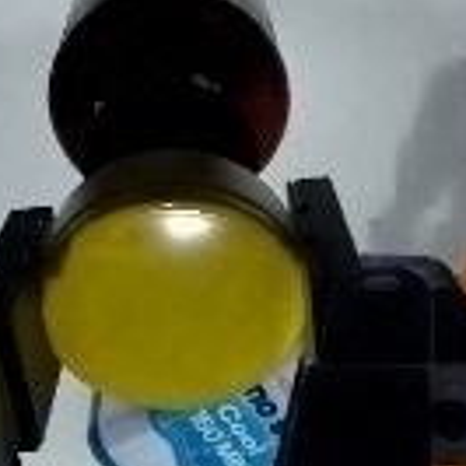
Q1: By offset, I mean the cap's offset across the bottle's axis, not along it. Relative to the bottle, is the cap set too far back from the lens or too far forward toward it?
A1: Too far back from the lens, 4 mm.
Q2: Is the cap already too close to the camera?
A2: No
